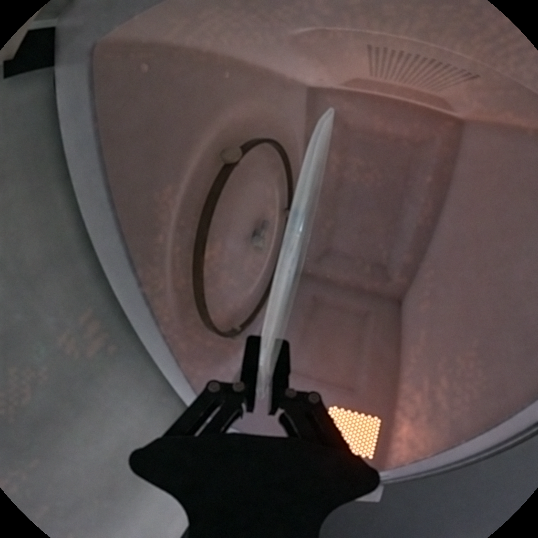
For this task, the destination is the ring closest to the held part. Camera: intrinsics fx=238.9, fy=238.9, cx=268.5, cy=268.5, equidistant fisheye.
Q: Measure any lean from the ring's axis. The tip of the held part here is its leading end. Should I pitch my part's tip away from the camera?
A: Yes.

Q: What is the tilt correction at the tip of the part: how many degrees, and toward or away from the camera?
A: 12° away from the camera

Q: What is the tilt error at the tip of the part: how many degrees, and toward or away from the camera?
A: 12° toward the camera

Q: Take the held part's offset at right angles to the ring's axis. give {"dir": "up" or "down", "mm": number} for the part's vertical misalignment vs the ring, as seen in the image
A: {"dir": "down", "mm": 3}
